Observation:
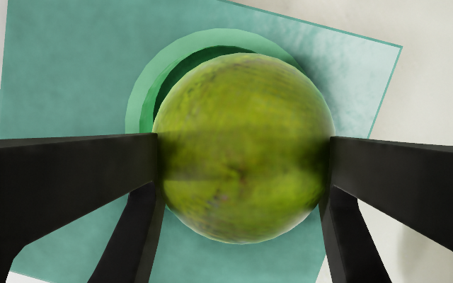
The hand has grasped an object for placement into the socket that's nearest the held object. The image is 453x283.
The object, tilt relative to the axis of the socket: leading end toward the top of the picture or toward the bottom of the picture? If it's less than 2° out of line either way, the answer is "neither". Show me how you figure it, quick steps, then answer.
Leading end at x=242, y=148
20 mm back along its center line: x=237, y=180
If it were straight, that would be at x=236, y=175
The difference has a component of 5.0 px toward the bottom of the picture
At about 4.76 px/mm, that's 5.0 / 4.76 = 1.1 mm
Its back end leans asin(1.1 / 20) = 3° that way, so its leading end points toward the top of the picture
Answer: Up
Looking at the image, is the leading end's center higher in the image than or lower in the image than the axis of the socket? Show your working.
Leading end at x=242, y=148, socket at x=220, y=134
Gap along the axis ≈ 9.1 mm
Pushed straight in, it lands at x=243, y=138
Its miss has a component of 4.1 px toward the bottom of the picture
Scale that way ≈ 3.57 px/mm
Offset = 4.1 / 3.57 = 1.1 mm
Answer: Lower
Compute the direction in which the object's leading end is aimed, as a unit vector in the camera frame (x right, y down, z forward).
[0.09, -0.31, 0.95]
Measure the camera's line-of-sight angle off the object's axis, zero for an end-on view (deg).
19
